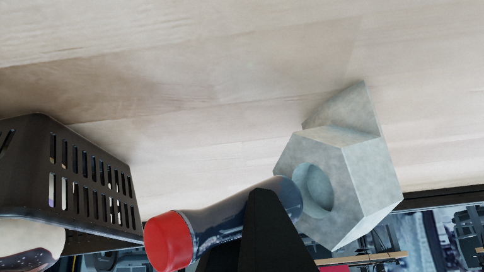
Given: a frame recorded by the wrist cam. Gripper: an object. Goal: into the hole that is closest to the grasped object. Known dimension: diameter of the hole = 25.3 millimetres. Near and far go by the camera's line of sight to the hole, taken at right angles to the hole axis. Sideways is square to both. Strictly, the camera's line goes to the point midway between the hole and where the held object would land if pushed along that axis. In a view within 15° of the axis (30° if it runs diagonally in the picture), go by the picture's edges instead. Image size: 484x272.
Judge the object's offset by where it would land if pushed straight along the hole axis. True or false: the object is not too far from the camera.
False
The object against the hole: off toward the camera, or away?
away
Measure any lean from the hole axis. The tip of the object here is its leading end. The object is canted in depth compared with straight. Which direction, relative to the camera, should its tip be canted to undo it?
Toward the camera
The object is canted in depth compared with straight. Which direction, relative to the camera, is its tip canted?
Away from the camera
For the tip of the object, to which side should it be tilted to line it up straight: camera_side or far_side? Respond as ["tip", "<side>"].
["tip", "camera_side"]
